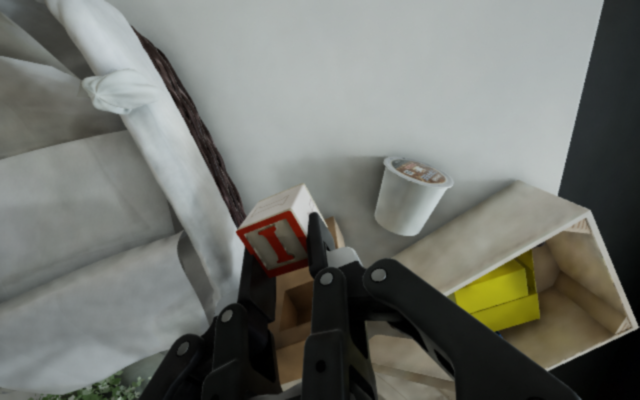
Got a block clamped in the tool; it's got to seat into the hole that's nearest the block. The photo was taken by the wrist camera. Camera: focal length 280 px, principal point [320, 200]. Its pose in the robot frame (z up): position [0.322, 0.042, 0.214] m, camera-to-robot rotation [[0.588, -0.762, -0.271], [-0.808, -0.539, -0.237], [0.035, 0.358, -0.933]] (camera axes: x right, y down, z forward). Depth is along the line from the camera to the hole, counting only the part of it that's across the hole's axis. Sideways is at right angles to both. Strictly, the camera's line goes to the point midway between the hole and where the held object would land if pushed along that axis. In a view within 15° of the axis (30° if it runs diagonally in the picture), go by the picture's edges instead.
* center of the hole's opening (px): [307, 300]
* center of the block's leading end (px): [299, 251]
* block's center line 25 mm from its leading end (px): [276, 212]
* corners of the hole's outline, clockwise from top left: [284, 290], [330, 273], [334, 312], [278, 332]
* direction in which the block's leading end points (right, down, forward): [0.44, 0.83, 0.34]
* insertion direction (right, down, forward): [0.40, 0.85, 0.34]
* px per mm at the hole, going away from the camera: 1.1
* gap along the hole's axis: 27 mm
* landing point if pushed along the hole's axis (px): [320, 290]

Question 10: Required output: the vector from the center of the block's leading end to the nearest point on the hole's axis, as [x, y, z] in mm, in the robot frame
[-6.8, 4.1, 4.5]

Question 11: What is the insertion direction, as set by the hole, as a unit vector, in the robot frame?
[-0.51, -0.86, 0.00]

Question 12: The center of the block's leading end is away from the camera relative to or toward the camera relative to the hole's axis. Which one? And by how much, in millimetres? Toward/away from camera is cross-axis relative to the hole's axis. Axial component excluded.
away, 2 mm

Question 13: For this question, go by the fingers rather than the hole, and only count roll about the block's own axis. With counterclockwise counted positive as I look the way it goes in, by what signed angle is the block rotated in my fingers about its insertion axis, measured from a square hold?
-9°

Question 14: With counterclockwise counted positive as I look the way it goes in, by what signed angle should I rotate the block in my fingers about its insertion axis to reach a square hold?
9°

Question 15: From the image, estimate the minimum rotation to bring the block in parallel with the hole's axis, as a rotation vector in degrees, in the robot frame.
[0, 0, -3]

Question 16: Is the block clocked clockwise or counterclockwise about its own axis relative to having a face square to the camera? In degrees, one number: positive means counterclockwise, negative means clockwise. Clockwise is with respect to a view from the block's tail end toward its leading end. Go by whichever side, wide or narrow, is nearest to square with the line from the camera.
-29

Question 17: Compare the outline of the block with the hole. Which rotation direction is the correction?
Counterclockwise

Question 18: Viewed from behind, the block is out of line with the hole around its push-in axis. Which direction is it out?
Clockwise
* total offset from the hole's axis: 9 mm
